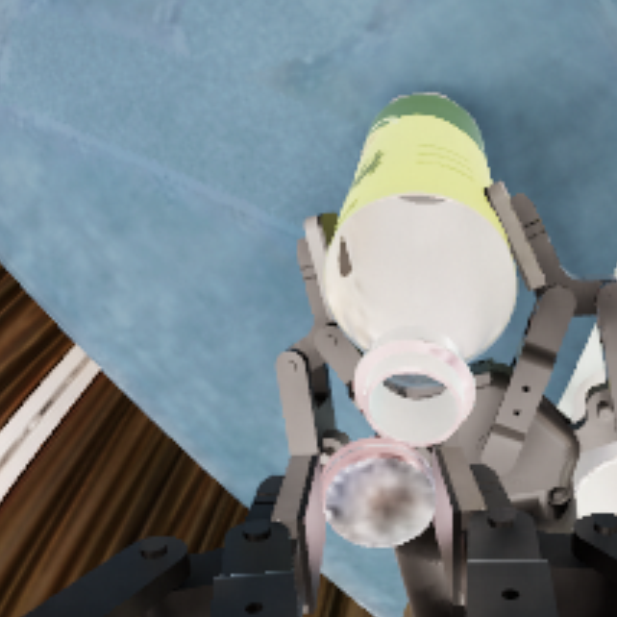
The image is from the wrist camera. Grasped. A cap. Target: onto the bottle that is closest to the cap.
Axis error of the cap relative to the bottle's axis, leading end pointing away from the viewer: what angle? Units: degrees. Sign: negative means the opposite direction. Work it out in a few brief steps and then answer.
If it were straight, the cap would be seen about 46° from end-on
It's seen about 34° from end-on
Its rear end leans 46 - 34 = 12° toward the viewer, so its leading end points away from the viewer
So: 12
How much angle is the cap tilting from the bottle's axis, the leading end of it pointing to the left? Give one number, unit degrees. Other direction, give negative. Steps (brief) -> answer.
Leading end at (377, 485)
10 mm back along its center line: (378, 509)
If it were straight, that would be at (371, 515)
The difference has a component of 5.8 px to the right
At about 4.22 px/mm, that's 5.8 / 4.22 = 1.4 mm
Its rear end leans asin(1.4 / 10) = 8° that way, so its leading end points to the left
So: 8
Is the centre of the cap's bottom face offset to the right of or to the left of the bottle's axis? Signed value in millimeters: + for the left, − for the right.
5.2
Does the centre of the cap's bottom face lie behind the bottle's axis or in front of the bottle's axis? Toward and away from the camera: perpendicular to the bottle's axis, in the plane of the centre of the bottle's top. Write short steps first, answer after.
Leading end at (377, 485), bottle at (413, 409)
Gap along the axis ≈ 10.7 mm
Pushed straight on, it lands at (383, 457)
Its miss has a component of 52.5 px away from the viewer
Scale that way ≈ 2.97 px/mm
Offset = 52.5 / 2.97 = 17.7 mm
So: behind
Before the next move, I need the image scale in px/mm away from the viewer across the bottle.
3.2
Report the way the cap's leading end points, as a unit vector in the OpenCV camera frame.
[-0.01, -0.38, 0.93]
